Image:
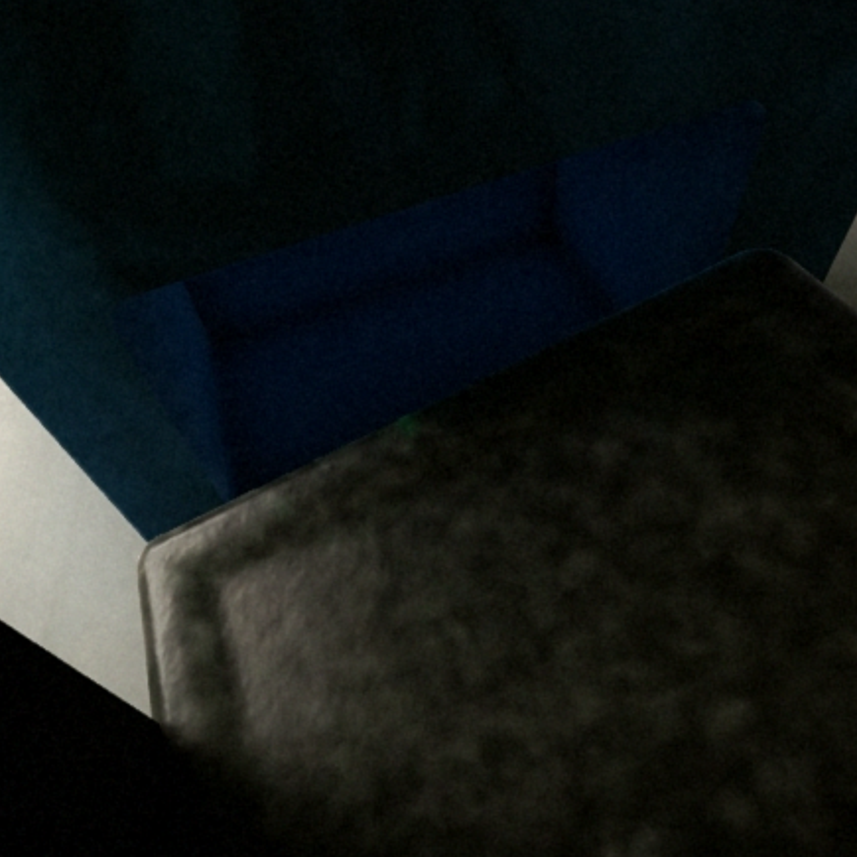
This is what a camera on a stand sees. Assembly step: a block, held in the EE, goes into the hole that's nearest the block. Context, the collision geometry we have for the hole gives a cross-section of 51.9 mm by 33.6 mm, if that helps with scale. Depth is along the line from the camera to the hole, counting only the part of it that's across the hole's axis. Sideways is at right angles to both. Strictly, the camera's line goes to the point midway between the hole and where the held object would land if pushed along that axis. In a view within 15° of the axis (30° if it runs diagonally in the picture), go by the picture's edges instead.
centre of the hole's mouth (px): (447, 358)
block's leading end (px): (467, 491)
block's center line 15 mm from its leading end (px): (549, 651)
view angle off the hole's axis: 48 deg
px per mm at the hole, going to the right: 10.9
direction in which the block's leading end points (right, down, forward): [-0.27, -0.73, 0.62]
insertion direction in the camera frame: [-0.21, -0.74, 0.64]
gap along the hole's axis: 11.2 mm
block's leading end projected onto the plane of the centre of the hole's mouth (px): (427, 402)
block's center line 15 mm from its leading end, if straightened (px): (538, 654)

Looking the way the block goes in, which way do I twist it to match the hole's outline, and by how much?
Clockwise, 10°

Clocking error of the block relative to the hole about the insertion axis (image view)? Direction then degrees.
CCW 10 deg

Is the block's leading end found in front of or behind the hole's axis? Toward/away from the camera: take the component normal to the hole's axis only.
behind

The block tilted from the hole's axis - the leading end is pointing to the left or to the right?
left

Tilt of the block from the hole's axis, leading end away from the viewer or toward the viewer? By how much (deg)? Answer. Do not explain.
2 deg toward

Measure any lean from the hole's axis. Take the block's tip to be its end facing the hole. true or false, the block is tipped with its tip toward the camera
true
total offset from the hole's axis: 5.8 mm
